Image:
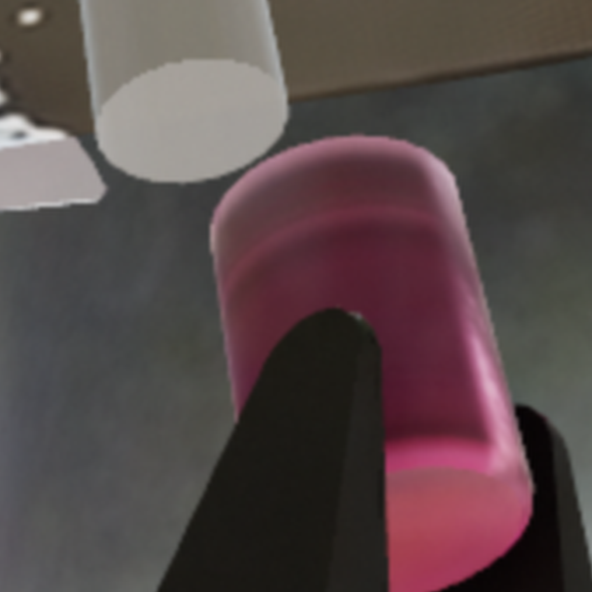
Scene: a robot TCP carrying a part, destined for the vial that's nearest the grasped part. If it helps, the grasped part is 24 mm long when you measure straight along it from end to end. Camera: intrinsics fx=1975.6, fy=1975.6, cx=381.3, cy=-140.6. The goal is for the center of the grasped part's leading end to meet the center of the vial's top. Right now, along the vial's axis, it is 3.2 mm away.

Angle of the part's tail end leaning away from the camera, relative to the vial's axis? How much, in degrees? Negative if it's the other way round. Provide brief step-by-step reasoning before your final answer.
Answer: If it were straight, the part would be seen about 55° from end-on
It's seen about 53° from end-on
Its tail end leans 55 - 53 = 2° nearer to the camera, so its leading end points further from the camera
Final answer: -2
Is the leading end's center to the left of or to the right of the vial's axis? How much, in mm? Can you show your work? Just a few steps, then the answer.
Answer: Leading end at (335, 218), vial at (192, 122)
Gap along the axis ≈ 3.2 mm
Pushed straight on, it lands at (326, 180)
Its miss has a component of 120.4 px to the right
Scale that way ≈ 15.12 px/mm
Offset = 120.4 / 15.12 = 8.0 mm
Final answer: Right, 8.0 mm
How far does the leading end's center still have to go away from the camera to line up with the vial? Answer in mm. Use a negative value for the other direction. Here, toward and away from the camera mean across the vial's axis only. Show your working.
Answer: Leading end at (335, 218), vial at (192, 122)
Gap along the axis ≈ 3.2 mm
Pushed straight on, it lands at (326, 180)
Its miss has a component of 83.6 px further from the camera
Scale that way ≈ 9.19 px/mm
Offset = 83.6 / 9.19 = 9.1 mm
Final answer: -9.1
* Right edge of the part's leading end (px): (458, 194)
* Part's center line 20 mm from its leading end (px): (389, 484)
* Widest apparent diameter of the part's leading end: 251 px
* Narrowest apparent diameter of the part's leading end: 153 px
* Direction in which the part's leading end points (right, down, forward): [-0.18, -0.66, 0.73]
